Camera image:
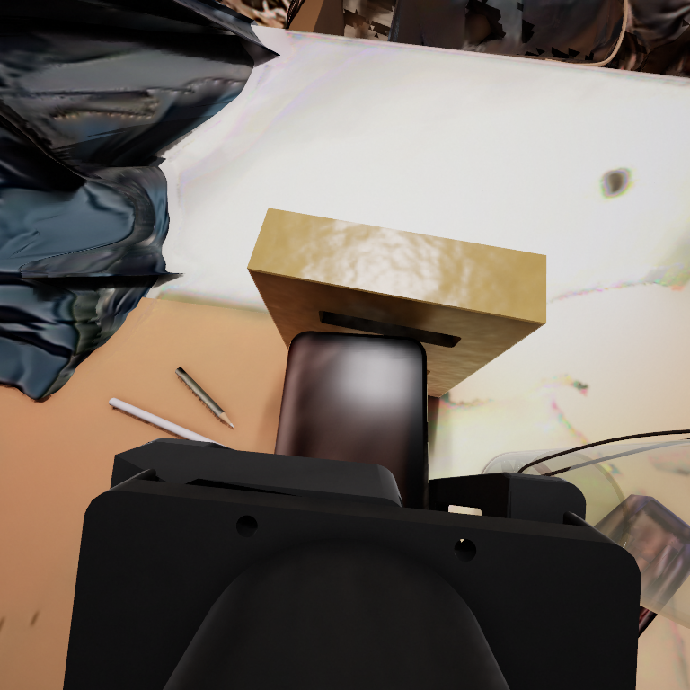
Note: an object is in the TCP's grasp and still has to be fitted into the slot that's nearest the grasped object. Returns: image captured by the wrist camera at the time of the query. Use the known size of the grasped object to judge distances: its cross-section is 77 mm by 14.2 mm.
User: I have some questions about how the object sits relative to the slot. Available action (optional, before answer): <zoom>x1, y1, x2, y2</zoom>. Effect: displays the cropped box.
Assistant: <zoom>210, 210, 530, 530</zoom>
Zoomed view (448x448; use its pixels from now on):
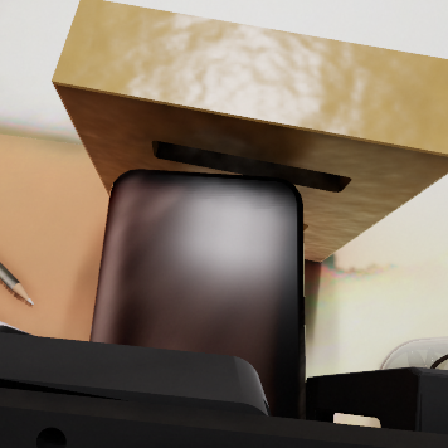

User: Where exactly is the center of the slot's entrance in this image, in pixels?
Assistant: (248, 167)

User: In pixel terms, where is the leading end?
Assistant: (207, 177)

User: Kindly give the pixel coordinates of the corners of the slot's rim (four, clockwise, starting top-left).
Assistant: (151, 139), (353, 178), (339, 193), (154, 157)

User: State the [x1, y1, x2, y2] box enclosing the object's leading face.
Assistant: [126, 166, 289, 188]

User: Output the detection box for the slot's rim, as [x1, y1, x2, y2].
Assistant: [151, 139, 353, 193]

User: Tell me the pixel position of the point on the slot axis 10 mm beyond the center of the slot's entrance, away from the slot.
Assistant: (244, 189)

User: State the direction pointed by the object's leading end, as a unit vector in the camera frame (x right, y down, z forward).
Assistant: [0.07, -0.94, 0.35]

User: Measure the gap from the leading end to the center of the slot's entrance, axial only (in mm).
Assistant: 7 mm

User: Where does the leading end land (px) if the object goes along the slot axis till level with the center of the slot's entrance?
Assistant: (210, 163)

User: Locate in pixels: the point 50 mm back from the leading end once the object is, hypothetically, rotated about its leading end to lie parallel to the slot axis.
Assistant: (182, 297)

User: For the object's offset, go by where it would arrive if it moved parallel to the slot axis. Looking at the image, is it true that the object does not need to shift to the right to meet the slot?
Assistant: No

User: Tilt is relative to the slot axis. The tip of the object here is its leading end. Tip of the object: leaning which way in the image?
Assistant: Left

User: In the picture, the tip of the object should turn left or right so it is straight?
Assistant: right

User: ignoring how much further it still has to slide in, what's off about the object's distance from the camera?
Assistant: it's too far

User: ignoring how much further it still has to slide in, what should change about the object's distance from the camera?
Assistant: make it closer

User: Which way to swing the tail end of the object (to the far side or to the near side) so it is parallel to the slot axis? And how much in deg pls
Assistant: Far side, 1°
